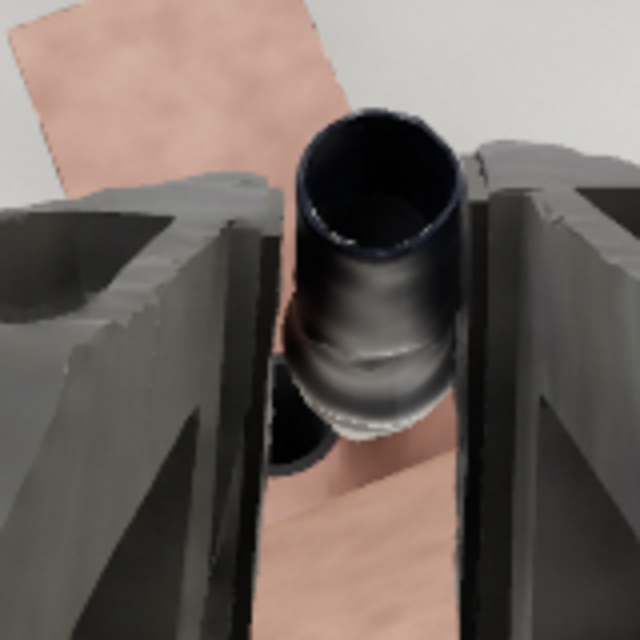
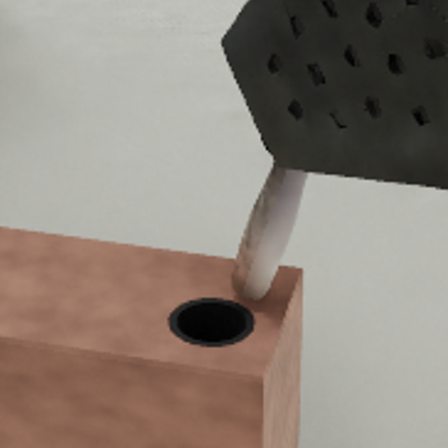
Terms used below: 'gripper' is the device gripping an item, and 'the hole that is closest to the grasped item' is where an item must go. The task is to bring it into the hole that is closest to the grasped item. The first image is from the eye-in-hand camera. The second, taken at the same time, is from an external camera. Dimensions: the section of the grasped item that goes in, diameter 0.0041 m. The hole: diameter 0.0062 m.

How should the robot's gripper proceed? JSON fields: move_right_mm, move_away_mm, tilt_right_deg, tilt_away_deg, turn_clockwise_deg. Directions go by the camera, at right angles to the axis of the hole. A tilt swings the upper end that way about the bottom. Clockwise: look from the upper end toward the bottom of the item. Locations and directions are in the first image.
{"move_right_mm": -4.3, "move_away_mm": 2.0, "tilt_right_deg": -4, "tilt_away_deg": 13, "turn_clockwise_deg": 0}
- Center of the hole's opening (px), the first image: (278, 414)
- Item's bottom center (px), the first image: (359, 414)
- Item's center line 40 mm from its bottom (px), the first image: (366, 186)
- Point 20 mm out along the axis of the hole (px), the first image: (221, 243)
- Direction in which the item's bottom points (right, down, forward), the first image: [-0.06, 0.40, 0.91]
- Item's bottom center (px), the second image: (246, 293)
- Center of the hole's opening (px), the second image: (211, 321)
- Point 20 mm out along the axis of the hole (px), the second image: (211, 126)
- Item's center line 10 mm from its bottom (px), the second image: (274, 201)
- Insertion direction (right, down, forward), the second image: [0.05, 0.87, 0.49]
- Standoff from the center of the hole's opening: 0.8 mm
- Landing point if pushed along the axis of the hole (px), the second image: (246, 300)
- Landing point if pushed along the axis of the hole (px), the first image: (360, 420)
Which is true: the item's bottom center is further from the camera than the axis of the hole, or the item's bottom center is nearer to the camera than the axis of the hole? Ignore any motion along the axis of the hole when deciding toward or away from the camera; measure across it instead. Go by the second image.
Further
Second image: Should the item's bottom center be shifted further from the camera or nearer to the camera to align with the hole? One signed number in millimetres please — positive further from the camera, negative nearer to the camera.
-3.5
